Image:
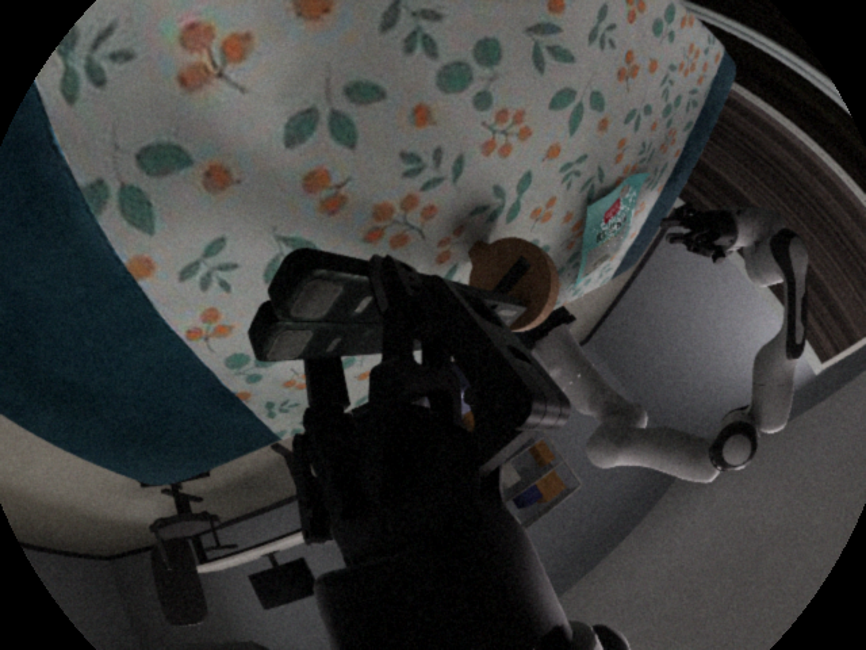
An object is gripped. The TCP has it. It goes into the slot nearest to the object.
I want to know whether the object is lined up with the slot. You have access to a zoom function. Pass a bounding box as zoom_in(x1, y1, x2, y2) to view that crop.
zoom_in(410, 200, 590, 380)
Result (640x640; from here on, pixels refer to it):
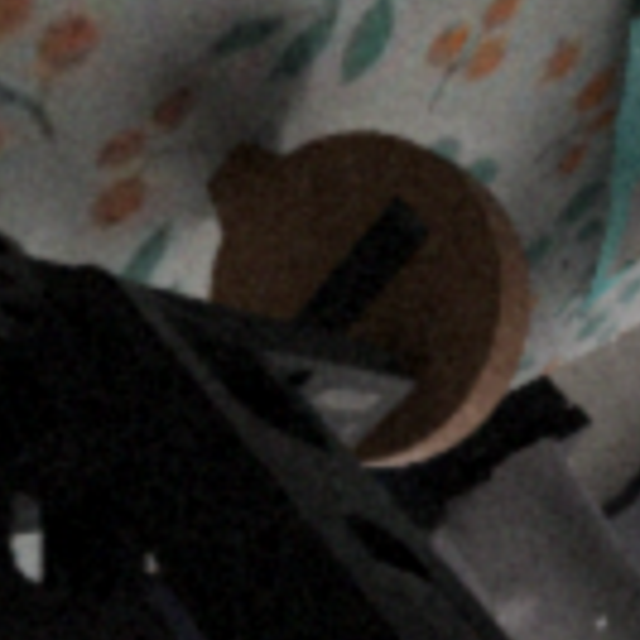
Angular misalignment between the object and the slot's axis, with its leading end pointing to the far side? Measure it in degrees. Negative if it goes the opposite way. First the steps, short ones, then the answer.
Leading end at (337, 431)
10 mm back along its center line: (325, 430)
If it were straight, that would be at (321, 430)
The difference has a component of 4.1 px to the near side
At about 2.82 px/mm, that's 4.1 / 2.82 = 1.5 mm
Its tail end leans asin(1.5 / 10) = 9° that way, so its leading end points to the far side
=> 9
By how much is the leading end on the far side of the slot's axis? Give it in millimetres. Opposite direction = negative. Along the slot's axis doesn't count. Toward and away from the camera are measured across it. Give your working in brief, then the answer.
Leading end at (337, 431), slot at (343, 295)
Gap along the axis ≈ 4.5 mm
Pushed straight in, it lands at (344, 431)
Its miss has a component of 19.7 px to the near side
Scale that way ≈ 2.73 px/mm
Offset = 19.7 / 2.73 = 7.2 mm
=> -7.2
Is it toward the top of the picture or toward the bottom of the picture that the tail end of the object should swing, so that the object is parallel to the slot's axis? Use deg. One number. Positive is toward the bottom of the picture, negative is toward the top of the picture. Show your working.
Leading end at (337, 431)
10 mm back along its center line: (325, 430)
If it were straight, that would be at (321, 430)
The difference has a component of 0.7 px toward the top of the picture
At about 3.28 px/mm, that's 0.7 / 3.28 = 0.2 mm
Its tail end leans asin(0.2 / 10) = 1° that way, so its leading end points toward the bottom of the picture
=> 1
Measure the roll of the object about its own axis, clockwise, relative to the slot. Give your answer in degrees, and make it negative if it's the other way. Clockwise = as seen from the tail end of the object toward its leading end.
2
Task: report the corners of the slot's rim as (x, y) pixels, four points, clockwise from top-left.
(390, 206), (422, 239), (297, 382), (270, 348)
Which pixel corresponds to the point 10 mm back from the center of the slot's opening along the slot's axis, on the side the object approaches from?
(328, 291)
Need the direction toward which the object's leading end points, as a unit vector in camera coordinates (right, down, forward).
[0.56, 0.01, 0.83]
